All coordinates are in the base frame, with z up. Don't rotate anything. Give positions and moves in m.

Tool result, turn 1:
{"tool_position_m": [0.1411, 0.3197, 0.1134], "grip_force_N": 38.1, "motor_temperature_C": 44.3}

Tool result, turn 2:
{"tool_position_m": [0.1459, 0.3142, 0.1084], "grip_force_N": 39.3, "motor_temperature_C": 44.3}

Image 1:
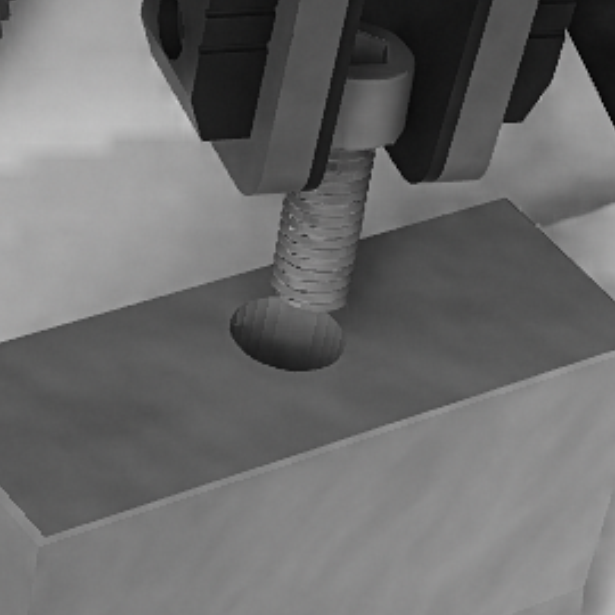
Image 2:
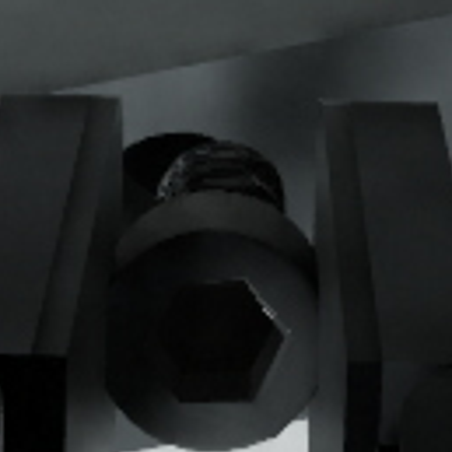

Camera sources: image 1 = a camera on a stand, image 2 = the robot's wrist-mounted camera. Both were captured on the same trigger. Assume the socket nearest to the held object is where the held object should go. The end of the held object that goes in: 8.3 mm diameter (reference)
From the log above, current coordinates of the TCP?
[0.1459, 0.3142, 0.1084]
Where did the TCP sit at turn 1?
[0.1411, 0.3197, 0.1134]
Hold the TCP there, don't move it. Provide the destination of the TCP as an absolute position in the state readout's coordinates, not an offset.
[0.1459, 0.3142, 0.1084]
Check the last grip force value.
39.3 N
